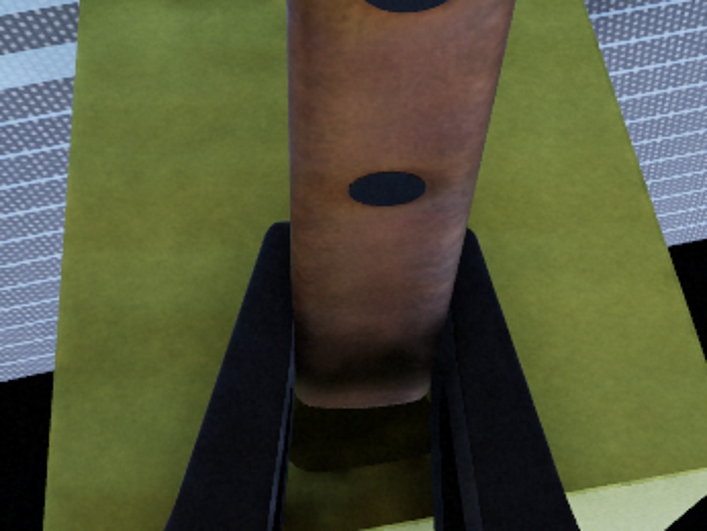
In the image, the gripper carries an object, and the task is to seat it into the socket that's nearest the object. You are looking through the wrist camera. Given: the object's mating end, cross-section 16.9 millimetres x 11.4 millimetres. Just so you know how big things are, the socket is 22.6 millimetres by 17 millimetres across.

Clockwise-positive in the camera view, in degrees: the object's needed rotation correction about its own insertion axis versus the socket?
-6°
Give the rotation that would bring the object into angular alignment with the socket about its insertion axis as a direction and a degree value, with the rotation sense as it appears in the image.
anticlockwise 6 deg
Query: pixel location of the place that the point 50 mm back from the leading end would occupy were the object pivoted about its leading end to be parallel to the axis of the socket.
(372, 177)
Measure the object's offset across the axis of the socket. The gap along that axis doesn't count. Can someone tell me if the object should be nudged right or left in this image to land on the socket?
It should be nudged right.
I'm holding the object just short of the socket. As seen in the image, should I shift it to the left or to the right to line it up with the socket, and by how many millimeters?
To the right, 1.5 mm
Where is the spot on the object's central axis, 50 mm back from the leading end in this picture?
(375, 188)
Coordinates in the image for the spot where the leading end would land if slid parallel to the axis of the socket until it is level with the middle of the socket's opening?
(359, 373)
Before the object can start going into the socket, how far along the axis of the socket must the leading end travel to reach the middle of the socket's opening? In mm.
3.9 mm
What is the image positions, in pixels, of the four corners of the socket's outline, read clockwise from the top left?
(275, 335), (444, 310), (469, 448), (285, 479)
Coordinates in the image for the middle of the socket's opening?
(369, 390)
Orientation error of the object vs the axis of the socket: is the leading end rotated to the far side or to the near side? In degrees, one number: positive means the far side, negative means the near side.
+1
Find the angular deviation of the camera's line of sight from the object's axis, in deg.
16°
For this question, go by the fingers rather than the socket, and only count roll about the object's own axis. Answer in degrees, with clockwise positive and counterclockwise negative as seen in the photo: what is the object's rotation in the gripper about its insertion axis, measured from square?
-2°
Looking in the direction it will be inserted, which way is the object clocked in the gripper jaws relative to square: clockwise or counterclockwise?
Counterclockwise
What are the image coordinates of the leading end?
(359, 363)
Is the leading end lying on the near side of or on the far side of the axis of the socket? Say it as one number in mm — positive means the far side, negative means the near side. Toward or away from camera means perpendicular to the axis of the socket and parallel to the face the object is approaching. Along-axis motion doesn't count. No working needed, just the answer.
+1.9
